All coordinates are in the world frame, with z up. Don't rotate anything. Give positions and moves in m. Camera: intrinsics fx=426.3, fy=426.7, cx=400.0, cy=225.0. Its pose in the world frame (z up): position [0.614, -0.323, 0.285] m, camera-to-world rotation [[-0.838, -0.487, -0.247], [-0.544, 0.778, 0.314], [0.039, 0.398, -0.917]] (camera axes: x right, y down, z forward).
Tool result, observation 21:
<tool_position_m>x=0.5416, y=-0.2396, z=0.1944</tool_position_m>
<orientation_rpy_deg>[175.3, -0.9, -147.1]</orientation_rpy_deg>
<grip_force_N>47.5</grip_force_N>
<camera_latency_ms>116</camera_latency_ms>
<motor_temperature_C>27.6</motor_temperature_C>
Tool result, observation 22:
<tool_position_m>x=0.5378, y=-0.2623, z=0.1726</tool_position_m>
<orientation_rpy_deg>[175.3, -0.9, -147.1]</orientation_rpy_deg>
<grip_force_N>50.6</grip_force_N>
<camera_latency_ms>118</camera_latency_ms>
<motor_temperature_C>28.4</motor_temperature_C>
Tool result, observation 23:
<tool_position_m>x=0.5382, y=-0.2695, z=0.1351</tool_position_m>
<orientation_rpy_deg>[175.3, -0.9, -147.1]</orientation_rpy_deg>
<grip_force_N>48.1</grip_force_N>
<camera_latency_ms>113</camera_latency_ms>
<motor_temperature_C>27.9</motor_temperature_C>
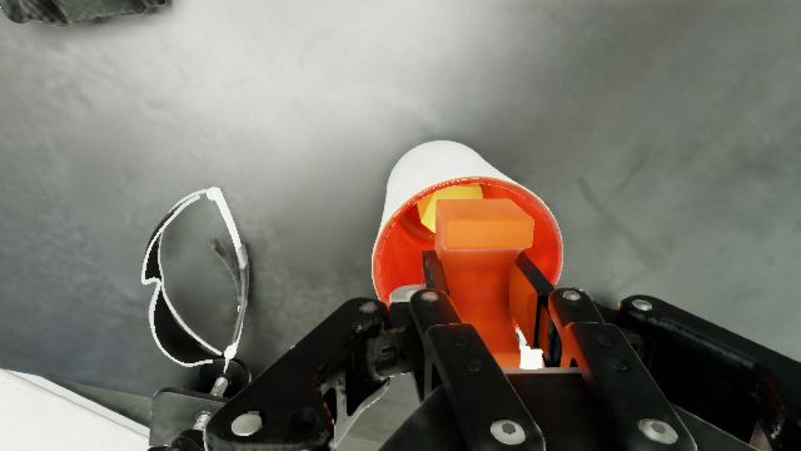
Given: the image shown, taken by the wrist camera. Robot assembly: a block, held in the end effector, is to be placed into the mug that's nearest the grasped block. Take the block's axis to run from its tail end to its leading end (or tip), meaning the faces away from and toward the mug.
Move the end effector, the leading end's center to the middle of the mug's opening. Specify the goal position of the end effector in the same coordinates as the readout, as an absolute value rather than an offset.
x=0.5289, y=-0.2625, z=0.1150

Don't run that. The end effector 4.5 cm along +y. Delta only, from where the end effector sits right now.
x=0.0000, y=0.0450, z=0.0000

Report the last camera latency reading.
113 ms
